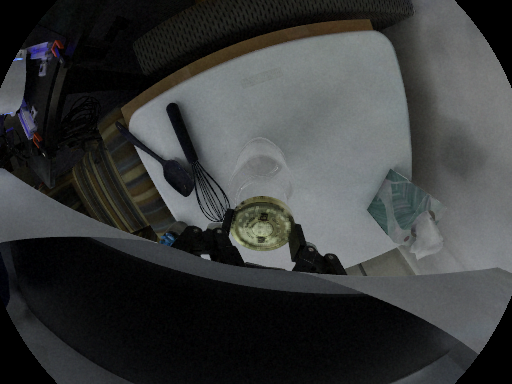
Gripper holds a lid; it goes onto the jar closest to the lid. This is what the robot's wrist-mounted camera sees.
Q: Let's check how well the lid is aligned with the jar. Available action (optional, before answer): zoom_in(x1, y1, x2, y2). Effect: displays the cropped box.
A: zoom_in(190, 150, 320, 280)
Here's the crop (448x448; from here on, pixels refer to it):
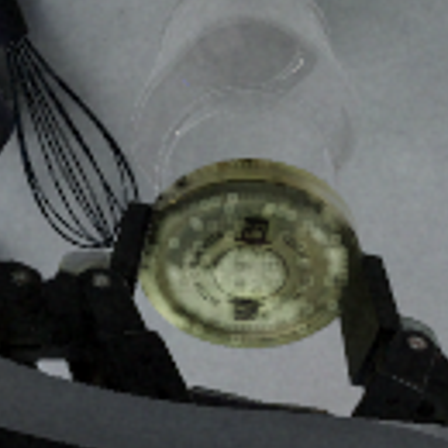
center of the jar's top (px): x=248, y=189
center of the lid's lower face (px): x=249, y=250
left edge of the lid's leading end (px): x=141, y=250
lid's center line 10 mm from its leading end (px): x=249, y=272
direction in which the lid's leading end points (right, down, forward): [0.04, -0.51, 0.86]
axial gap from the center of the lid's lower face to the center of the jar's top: 21.6 mm
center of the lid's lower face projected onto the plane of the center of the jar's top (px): x=248, y=211
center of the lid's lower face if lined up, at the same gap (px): x=249, y=227
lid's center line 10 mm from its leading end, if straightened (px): x=250, y=271
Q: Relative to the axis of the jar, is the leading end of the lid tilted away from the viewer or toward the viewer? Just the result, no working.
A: toward
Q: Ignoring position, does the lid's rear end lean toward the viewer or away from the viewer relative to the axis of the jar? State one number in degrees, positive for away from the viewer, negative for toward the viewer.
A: +4
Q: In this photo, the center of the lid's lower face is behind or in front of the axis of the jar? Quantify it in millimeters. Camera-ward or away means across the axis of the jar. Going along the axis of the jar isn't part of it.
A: 8.5 mm behind
